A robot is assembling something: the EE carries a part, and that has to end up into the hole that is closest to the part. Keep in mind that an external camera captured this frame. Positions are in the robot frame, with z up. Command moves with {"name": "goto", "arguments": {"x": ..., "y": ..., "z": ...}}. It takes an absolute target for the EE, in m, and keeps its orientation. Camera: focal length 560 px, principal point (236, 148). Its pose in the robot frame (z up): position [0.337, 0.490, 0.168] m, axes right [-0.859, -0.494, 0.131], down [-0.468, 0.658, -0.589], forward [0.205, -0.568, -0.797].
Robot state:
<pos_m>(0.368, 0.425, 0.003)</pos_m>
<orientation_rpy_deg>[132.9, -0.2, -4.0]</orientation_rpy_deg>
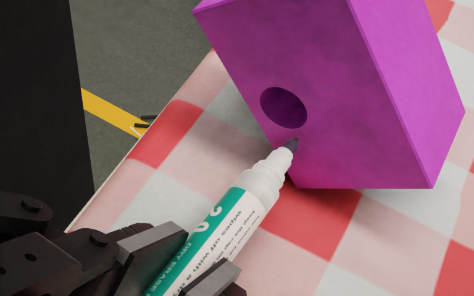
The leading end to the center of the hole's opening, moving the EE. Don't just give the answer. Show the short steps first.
Now at (0.368, 0.425, 0.003)
Move by (0.010, -0.003, 0.008)
x: 0.368 + 0.010 = 0.378
y: 0.425 - 0.003 = 0.422
z: 0.003 + 0.008 = 0.011
=> {"name": "goto", "arguments": {"x": 0.378, "y": 0.422, "z": 0.011}}
